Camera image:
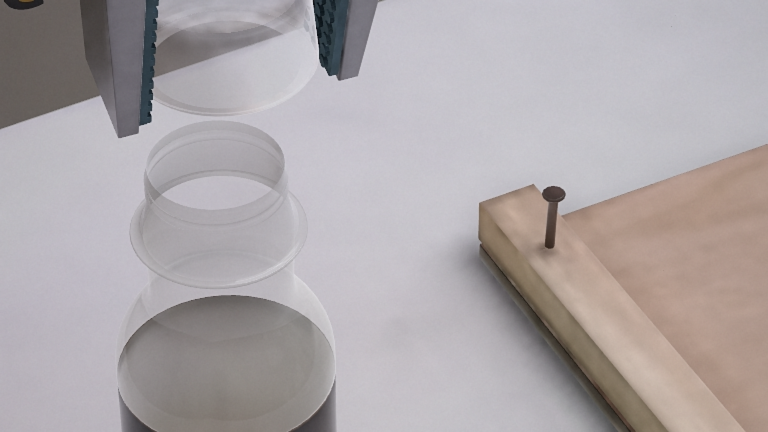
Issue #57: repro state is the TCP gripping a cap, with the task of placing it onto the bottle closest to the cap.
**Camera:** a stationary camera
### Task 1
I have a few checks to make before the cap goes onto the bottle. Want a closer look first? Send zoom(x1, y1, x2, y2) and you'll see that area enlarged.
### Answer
zoom(90, 0, 450, 360)
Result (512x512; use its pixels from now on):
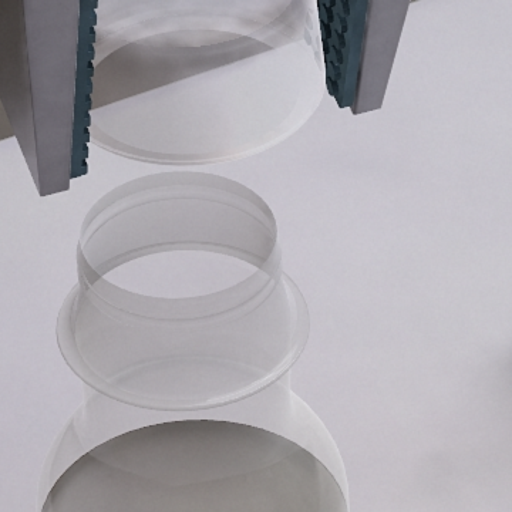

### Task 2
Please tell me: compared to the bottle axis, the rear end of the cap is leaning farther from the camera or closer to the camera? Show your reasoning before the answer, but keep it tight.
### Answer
Lower end at (191, 90)
10 mm back along its center line: (188, 37)
If it were straight, that would be at (188, 40)
The difference has a component of 2.2 px farther from the camera
At about 3.93 px/mm, that's 2.2 / 3.93 = 0.6 mm
Its rear end leans asin(0.6 / 10) = 3° that way, so its lower end points closer to the camera
Answer: farther

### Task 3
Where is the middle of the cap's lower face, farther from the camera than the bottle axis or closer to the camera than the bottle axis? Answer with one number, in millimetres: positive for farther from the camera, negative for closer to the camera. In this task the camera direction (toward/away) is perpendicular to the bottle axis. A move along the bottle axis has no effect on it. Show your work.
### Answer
Lower end at (191, 90), bottle at (178, 247)
Gap along the axis ≈ 35.3 mm
Pushed straight on, it lands at (199, 261)
Its miss has a component of 14.8 px closer to the camera
Scale that way ≈ 3.99 px/mm
Offset = 14.8 / 3.99 = 3.7 mm
Answer: -3.7
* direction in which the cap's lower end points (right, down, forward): [0.02, 0.79, 0.62]
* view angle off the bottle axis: 50 degrees
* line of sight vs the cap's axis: 55 degrees
